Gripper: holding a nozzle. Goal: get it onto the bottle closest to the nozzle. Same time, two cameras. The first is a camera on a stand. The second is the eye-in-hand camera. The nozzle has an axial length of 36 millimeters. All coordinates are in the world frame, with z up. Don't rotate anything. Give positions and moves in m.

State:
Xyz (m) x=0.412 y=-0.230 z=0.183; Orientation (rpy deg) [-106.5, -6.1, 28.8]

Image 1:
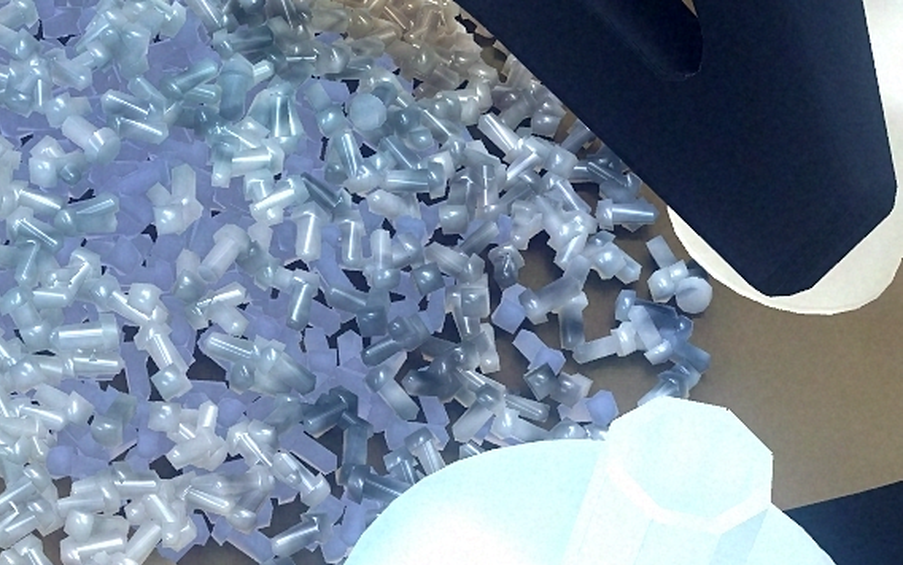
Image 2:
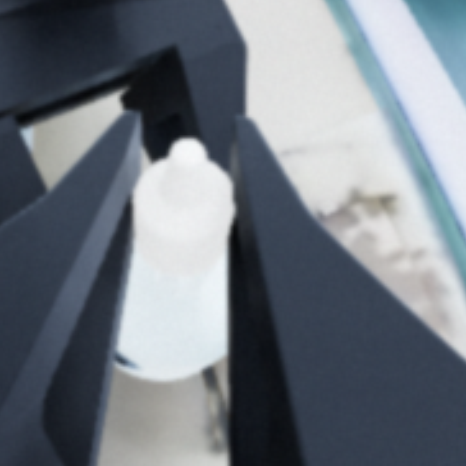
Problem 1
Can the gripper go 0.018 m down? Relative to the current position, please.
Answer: x=0.000 y=0.000 z=-0.018

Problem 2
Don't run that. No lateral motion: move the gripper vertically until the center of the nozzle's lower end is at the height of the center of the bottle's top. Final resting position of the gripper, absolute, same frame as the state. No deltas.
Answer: x=0.412 y=-0.230 z=0.162
